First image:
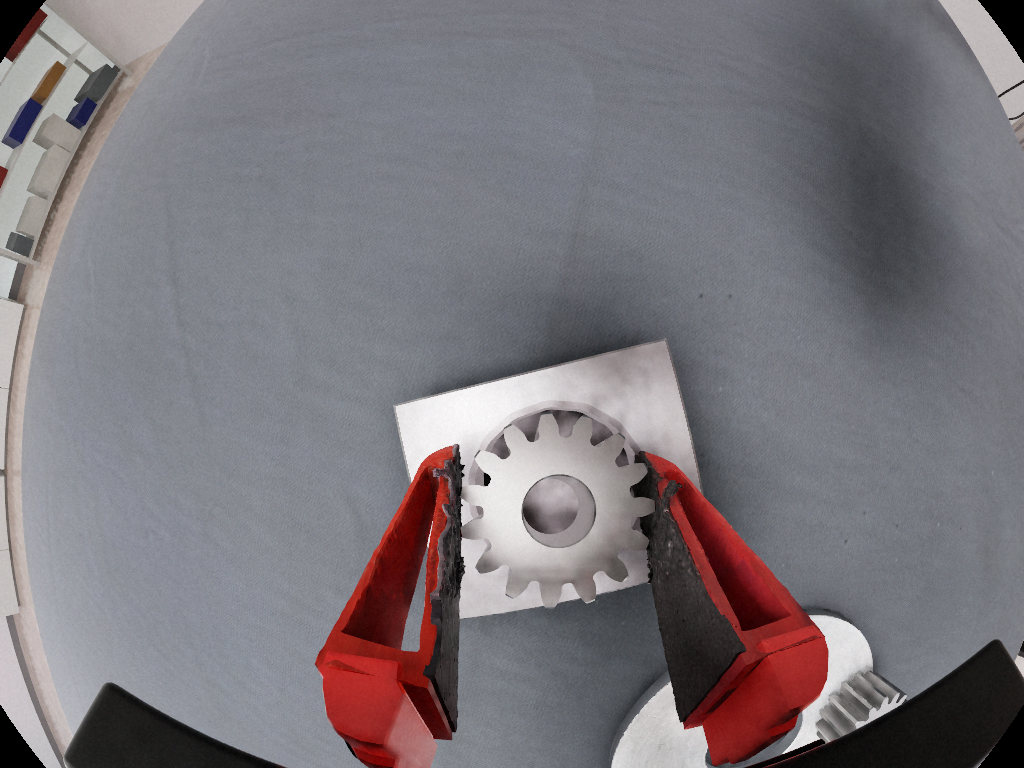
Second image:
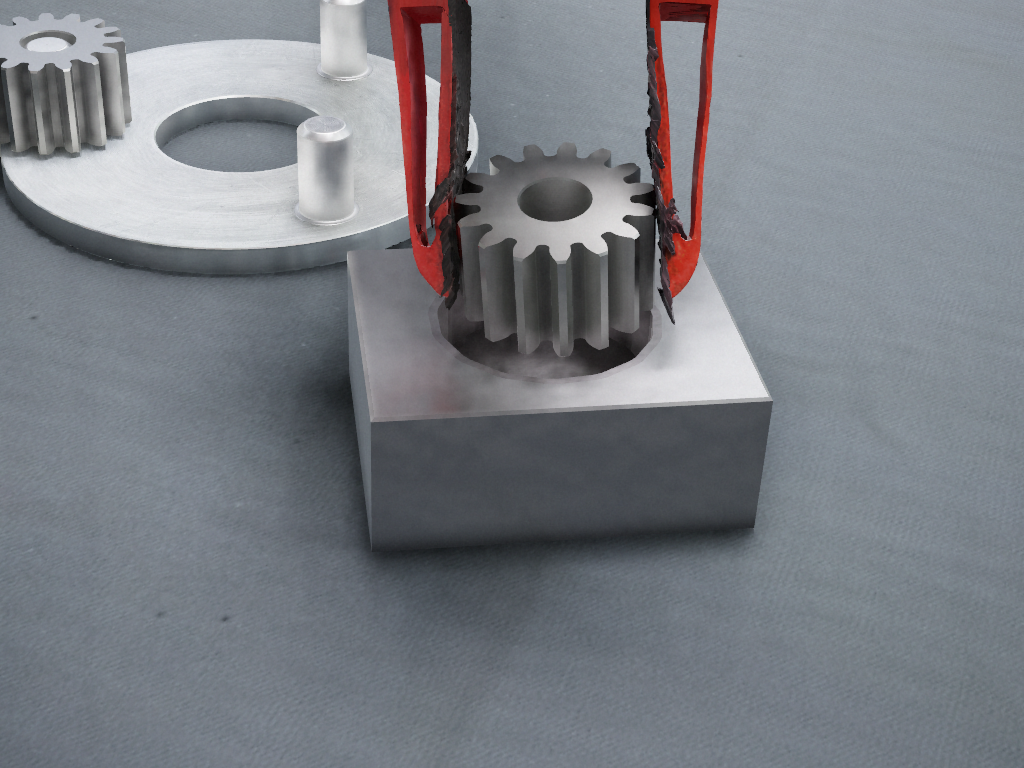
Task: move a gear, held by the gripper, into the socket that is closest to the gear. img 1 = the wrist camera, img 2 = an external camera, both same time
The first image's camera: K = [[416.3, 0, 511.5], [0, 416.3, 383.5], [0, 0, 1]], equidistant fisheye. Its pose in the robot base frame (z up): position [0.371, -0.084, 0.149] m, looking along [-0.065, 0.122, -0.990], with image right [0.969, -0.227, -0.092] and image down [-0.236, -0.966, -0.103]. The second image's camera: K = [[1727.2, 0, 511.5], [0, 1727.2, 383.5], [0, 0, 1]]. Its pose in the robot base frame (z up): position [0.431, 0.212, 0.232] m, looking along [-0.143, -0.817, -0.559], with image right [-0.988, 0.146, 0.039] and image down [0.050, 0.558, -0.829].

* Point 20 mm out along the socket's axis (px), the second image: (550, 237)
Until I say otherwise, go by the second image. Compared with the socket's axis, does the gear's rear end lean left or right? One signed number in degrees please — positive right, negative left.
-4
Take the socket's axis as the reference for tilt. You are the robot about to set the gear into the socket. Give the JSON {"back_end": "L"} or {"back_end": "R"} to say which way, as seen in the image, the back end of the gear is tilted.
{"back_end": "L"}
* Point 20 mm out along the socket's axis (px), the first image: (560, 504)
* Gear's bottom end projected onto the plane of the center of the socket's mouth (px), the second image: (557, 311)
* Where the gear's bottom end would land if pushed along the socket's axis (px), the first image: (550, 503)
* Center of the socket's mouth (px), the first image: (558, 491)
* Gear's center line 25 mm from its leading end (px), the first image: (558, 511)
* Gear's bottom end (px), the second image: (558, 293)
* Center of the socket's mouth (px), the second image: (545, 318)
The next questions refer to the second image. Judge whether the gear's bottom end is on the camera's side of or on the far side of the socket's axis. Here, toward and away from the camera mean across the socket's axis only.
Far side
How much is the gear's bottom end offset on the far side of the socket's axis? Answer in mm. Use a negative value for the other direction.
3
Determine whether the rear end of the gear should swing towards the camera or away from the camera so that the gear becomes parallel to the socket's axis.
Away
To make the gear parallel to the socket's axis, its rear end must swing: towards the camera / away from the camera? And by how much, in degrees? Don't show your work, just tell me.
Away, 8°
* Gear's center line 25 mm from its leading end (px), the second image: (554, 200)
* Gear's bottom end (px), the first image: (550, 506)
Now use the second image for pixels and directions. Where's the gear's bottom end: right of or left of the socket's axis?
Right
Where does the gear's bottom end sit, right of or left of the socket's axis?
Right
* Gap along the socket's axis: 4 mm
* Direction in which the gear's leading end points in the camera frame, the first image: [0.02, 0.25, 0.97]
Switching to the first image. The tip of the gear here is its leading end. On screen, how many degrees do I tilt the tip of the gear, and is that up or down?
9°, up
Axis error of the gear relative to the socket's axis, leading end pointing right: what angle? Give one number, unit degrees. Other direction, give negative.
-4
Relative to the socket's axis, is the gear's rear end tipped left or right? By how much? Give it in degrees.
Right, 4°
